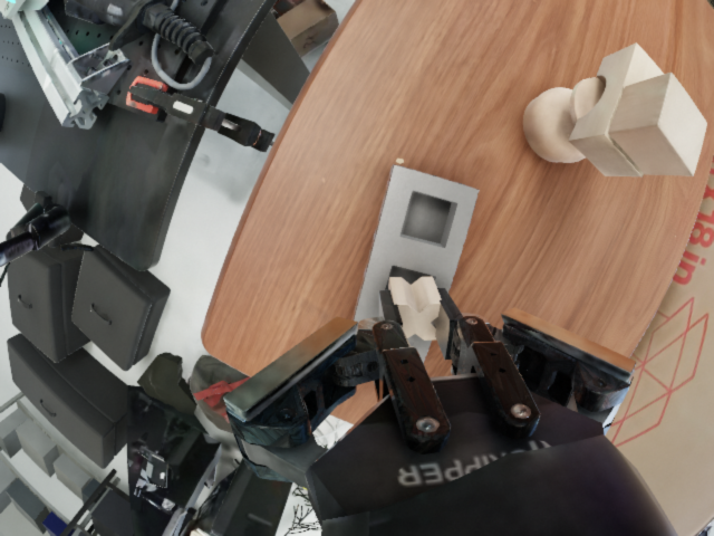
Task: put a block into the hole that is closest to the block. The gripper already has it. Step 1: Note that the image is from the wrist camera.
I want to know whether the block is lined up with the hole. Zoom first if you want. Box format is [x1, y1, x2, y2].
[350, 230, 470, 350]
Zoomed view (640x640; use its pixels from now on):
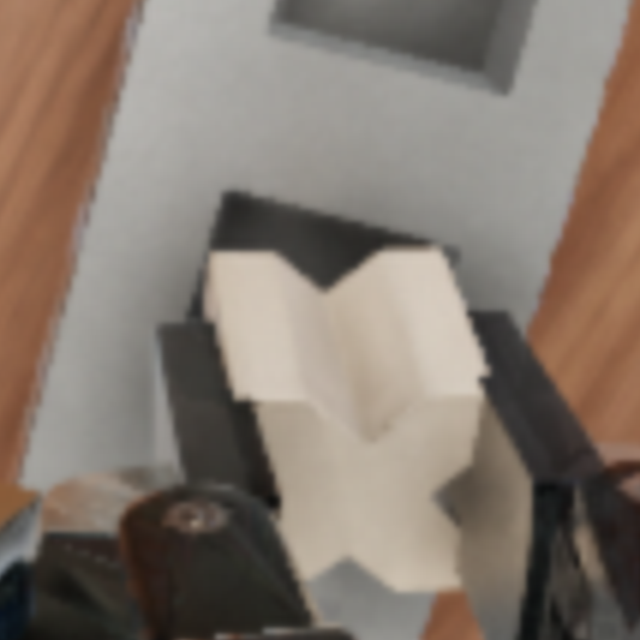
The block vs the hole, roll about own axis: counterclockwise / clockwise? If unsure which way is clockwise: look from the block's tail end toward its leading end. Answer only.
Counterclockwise
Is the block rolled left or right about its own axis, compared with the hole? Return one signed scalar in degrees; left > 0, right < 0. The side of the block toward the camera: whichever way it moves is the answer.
14
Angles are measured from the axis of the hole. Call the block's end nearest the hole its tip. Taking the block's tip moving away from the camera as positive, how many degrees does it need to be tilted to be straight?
17°
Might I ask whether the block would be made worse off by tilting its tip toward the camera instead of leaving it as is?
Yes
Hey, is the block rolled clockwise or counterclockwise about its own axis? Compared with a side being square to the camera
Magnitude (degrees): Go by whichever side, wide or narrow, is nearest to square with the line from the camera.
Clockwise, 16°
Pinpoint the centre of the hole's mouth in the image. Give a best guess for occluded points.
(309, 335)
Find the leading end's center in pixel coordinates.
(316, 347)
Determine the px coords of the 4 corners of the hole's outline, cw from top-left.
(223, 187), (462, 249), (389, 473), (157, 418)
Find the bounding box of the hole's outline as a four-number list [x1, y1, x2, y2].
[157, 187, 462, 473]
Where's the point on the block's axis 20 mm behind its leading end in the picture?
(347, 469)
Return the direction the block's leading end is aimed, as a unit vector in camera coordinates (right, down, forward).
[-0.01, -0.50, 0.87]
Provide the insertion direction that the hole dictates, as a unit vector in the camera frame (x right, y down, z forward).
[0.05, -0.24, 0.97]
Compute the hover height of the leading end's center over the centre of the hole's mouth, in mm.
5.4 mm
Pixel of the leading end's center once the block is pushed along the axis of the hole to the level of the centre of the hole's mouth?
(311, 331)
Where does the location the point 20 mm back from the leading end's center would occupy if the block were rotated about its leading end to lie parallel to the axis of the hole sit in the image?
(338, 416)
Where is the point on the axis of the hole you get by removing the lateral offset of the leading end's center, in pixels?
(314, 351)
